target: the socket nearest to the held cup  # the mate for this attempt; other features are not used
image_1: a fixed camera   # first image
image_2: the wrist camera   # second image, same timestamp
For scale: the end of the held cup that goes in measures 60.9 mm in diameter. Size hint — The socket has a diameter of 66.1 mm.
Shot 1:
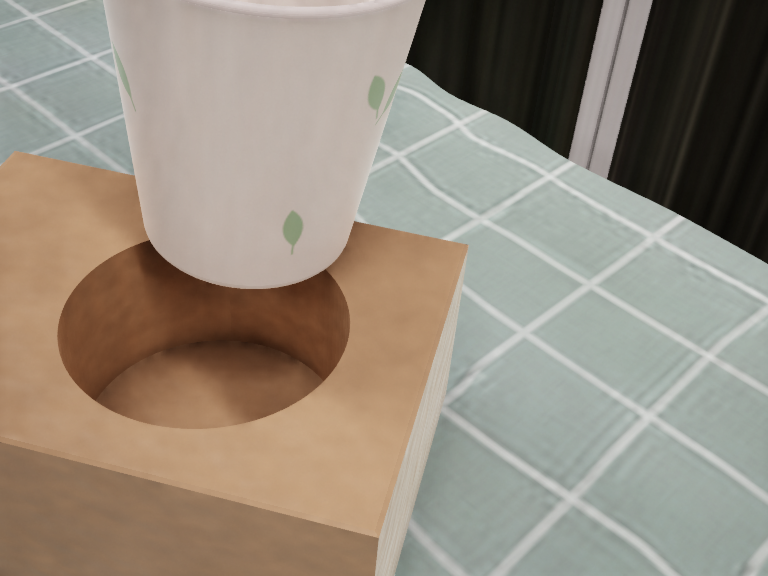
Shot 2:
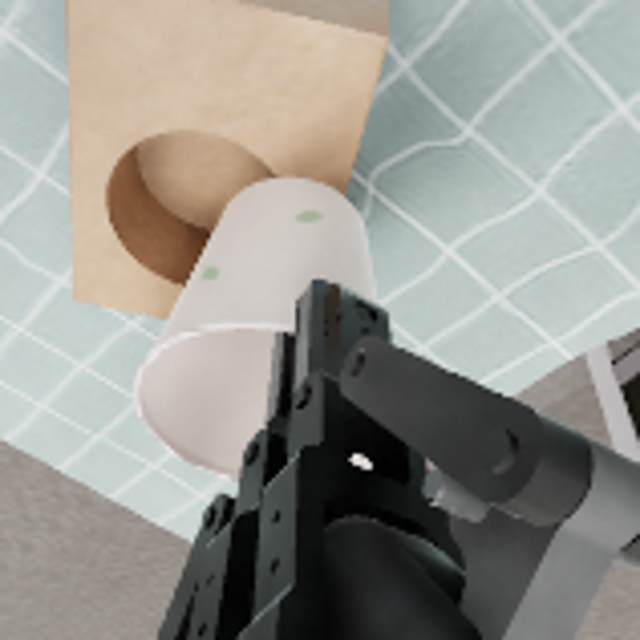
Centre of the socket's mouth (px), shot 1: (206, 319)
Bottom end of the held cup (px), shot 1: (247, 226)
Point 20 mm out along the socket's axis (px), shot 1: (201, 251)
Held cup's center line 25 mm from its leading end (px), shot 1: (253, 143)
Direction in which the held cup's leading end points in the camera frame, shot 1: [-0.14, 0.74, 0.65]
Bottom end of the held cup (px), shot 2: (293, 235)
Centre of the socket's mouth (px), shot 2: (199, 217)
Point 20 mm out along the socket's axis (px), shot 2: (186, 250)
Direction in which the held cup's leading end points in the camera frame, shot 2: [0.09, -0.71, 0.70]
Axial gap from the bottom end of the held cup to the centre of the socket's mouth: 0.0018 m
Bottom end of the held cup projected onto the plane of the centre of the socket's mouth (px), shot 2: (294, 232)
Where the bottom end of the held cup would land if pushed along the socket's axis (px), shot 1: (247, 231)
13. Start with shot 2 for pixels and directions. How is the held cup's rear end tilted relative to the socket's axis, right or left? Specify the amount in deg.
1.4° right
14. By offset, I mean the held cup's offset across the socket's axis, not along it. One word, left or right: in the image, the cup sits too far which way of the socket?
right
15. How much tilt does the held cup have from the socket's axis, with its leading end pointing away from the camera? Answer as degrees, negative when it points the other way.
-4.3
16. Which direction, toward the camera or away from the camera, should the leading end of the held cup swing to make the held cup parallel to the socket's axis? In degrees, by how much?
4.3° away
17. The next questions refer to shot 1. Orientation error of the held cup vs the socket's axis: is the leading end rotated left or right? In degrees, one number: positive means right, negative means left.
-4.5
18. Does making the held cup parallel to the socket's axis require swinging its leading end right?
Yes
